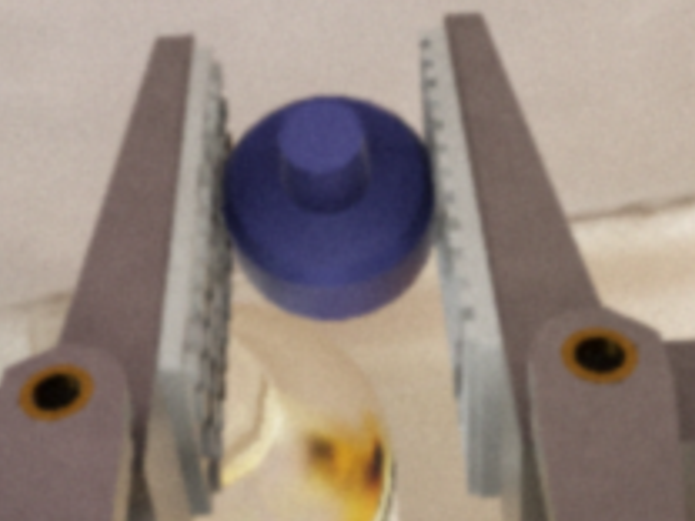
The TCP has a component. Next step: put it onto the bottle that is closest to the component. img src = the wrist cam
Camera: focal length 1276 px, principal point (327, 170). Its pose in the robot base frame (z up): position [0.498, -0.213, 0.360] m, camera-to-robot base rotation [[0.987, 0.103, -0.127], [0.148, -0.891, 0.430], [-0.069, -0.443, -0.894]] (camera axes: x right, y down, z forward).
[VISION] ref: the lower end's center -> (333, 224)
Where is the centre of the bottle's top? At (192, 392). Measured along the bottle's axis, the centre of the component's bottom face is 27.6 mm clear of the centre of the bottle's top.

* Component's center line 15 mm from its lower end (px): (324, 166)
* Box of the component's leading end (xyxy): [231, 136, 435, 320]
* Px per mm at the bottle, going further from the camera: 6.9
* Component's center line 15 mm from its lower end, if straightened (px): (324, 170)
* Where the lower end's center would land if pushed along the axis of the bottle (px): (345, 304)

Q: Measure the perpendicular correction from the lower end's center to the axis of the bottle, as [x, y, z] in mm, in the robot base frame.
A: [-19.1, -15.3, 0.0]

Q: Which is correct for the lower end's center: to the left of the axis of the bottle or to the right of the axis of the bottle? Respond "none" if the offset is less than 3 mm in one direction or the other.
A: Right

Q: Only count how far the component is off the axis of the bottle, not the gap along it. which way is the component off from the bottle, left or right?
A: right

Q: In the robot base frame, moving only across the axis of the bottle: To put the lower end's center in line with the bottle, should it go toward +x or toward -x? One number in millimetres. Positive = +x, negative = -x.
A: -19.1

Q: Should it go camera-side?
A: Yes.

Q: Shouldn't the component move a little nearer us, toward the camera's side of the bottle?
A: Yes

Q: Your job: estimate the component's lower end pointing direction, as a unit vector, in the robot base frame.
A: [0.00, -0.03, -1.00]

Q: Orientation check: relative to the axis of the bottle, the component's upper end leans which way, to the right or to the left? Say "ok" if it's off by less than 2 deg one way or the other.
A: ok

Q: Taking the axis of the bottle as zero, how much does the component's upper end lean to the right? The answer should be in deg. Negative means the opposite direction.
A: 1
